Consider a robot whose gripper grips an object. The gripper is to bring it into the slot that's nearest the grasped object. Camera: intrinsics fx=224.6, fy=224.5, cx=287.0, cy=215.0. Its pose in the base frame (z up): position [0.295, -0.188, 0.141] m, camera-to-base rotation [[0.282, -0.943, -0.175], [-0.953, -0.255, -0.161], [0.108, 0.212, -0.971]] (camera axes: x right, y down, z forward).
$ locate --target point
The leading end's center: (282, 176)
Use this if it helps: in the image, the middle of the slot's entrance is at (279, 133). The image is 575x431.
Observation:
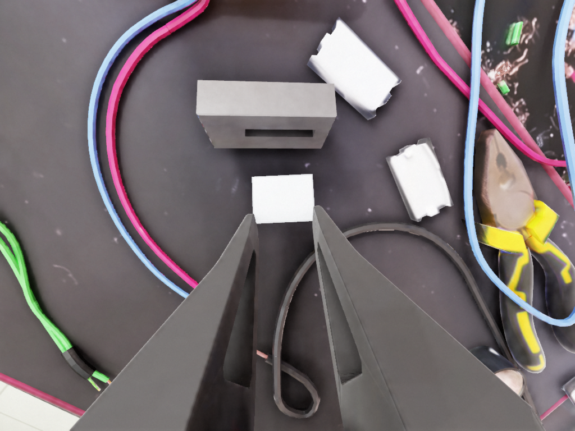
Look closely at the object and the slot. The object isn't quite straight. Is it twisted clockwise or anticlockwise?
anticlockwise
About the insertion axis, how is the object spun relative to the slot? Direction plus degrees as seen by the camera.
CCW 5°
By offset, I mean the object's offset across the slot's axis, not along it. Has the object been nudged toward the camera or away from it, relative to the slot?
Away from it
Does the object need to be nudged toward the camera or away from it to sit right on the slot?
Toward it
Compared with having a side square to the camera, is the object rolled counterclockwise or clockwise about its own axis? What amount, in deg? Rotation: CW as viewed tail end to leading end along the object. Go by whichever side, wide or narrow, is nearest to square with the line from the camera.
1° counterclockwise
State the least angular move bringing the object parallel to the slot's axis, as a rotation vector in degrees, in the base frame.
[-1, 2, -1]
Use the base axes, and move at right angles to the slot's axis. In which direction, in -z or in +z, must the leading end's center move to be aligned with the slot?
+z
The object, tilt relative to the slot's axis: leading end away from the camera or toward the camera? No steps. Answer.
toward
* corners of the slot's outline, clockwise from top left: (243, 129), (315, 129), (312, 137), (245, 136)
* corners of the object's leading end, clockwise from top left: (251, 176), (312, 173), (311, 175), (252, 178)
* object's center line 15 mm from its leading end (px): (283, 208)
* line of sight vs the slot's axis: 60°
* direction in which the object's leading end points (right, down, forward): [-0.05, -0.99, 0.14]
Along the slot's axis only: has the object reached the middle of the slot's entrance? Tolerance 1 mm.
no
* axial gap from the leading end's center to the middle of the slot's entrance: 17.5 mm
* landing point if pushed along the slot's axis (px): (281, 140)
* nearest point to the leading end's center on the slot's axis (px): (280, 170)
